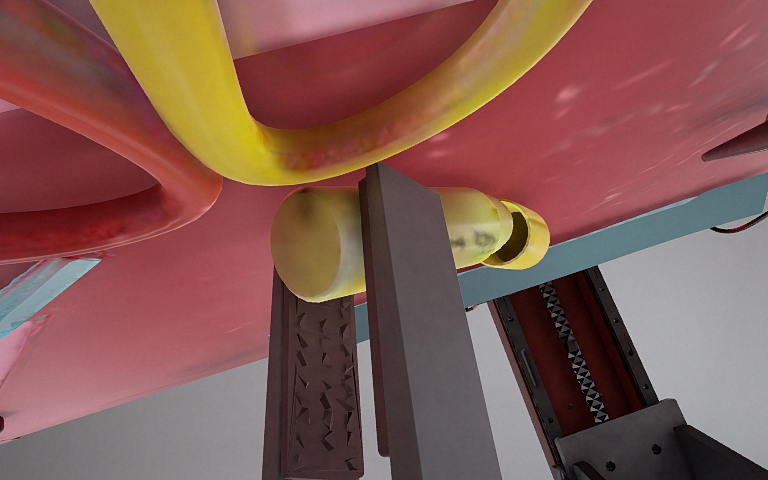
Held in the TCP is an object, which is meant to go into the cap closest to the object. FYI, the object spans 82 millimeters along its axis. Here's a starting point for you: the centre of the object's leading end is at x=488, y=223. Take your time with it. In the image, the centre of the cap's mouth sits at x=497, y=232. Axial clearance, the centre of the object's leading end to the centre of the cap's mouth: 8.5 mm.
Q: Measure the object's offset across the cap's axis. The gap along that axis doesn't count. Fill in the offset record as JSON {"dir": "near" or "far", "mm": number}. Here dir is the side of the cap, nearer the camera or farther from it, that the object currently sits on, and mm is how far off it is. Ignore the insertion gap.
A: {"dir": "far", "mm": 1}
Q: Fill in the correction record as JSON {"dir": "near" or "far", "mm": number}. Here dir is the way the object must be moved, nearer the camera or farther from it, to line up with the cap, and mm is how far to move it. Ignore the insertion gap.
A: {"dir": "near", "mm": 1}
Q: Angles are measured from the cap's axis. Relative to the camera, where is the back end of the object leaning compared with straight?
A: Away from the camera
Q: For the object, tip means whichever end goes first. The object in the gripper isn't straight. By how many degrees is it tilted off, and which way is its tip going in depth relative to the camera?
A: 5°, tip toward the camera
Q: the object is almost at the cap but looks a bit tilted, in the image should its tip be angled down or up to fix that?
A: its tip should be angled down.
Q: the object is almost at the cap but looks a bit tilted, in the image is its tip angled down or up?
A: its tip is angled up.
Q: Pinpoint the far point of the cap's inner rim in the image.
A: x=470, y=224
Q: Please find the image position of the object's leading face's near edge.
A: x=512, y=231
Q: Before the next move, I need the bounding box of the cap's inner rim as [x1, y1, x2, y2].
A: [469, 202, 528, 263]
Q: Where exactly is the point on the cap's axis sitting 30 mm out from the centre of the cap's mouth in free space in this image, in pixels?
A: x=464, y=223
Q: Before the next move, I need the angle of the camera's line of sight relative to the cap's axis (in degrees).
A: 19°
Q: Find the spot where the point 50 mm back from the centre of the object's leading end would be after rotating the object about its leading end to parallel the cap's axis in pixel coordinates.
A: x=419, y=202
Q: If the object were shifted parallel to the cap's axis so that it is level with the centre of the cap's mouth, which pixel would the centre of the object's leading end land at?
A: x=497, y=226
